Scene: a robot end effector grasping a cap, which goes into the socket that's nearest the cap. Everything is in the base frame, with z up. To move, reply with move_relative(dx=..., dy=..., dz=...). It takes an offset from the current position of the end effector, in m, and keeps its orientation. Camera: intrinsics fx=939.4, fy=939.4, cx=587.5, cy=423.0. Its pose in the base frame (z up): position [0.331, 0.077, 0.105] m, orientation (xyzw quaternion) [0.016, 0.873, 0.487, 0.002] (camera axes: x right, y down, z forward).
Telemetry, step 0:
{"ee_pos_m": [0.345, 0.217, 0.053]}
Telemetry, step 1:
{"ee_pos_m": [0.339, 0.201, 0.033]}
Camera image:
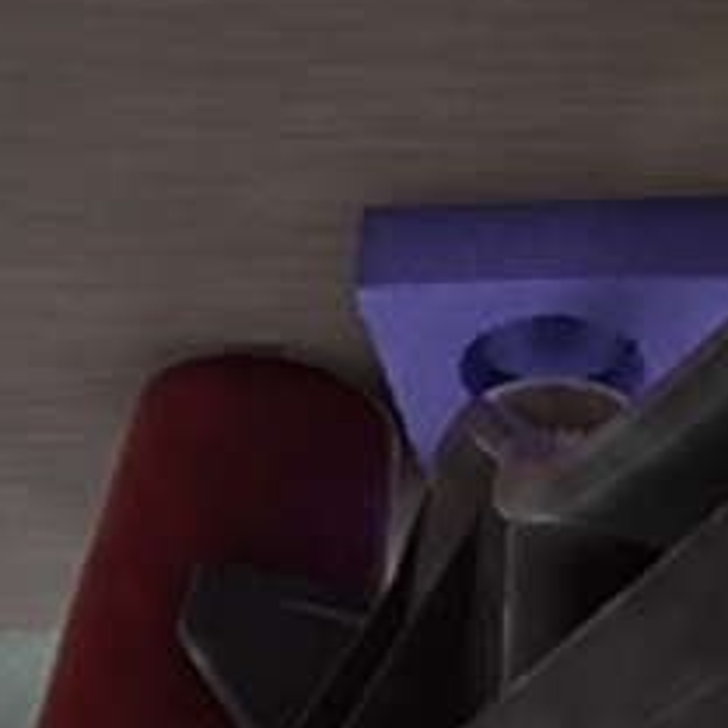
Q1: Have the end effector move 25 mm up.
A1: move_relative(dx=0.000, dy=0.000, dz=0.025)

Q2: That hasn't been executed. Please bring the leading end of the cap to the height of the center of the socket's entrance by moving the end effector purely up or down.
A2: move_relative(dx=0.000, dy=0.000, dz=-0.013)

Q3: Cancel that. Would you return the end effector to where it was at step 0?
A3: move_relative(dx=0.006, dy=0.016, dz=0.020)
